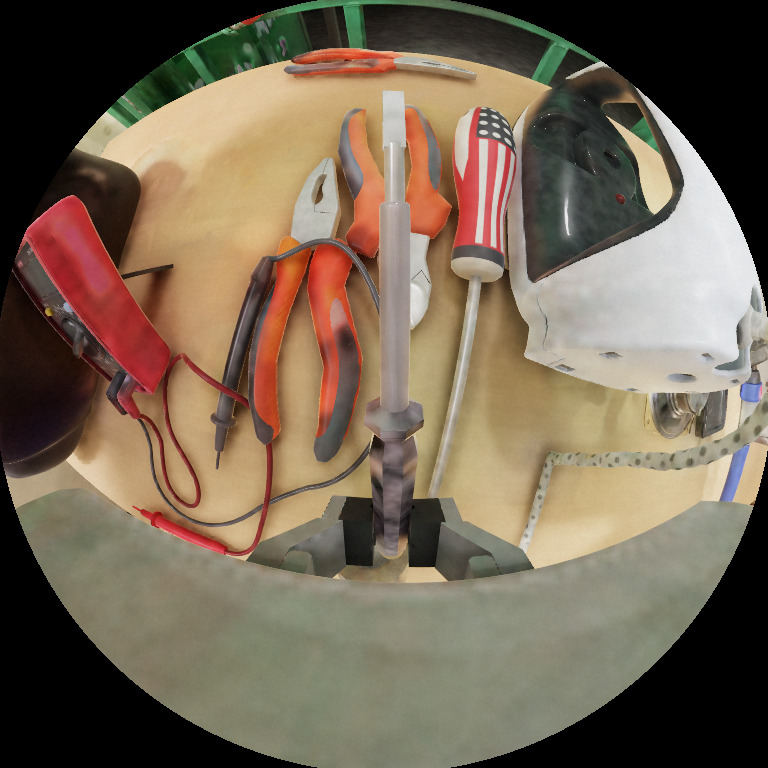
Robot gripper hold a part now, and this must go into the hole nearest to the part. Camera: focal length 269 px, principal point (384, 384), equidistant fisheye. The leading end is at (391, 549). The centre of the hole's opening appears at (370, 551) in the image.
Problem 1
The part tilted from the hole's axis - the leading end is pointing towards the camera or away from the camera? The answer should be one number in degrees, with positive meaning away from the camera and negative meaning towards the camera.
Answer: 4

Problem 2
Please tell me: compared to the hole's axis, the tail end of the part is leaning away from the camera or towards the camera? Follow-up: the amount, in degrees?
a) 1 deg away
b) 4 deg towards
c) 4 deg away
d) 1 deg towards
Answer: b

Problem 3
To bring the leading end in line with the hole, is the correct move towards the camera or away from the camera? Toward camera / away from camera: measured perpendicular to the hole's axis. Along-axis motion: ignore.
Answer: away

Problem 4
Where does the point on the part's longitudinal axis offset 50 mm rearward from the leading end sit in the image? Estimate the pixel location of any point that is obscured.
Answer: (393, 478)

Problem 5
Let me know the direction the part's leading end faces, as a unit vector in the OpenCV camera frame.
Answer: [0.01, 0.84, 0.54]

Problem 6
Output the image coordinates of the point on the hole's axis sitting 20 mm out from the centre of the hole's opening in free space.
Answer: (367, 529)

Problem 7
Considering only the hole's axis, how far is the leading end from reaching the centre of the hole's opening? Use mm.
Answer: 4.6 mm

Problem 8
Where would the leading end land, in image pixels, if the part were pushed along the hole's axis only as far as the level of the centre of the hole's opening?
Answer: (391, 553)

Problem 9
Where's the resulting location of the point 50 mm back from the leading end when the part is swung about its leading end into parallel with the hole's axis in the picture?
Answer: (392, 468)
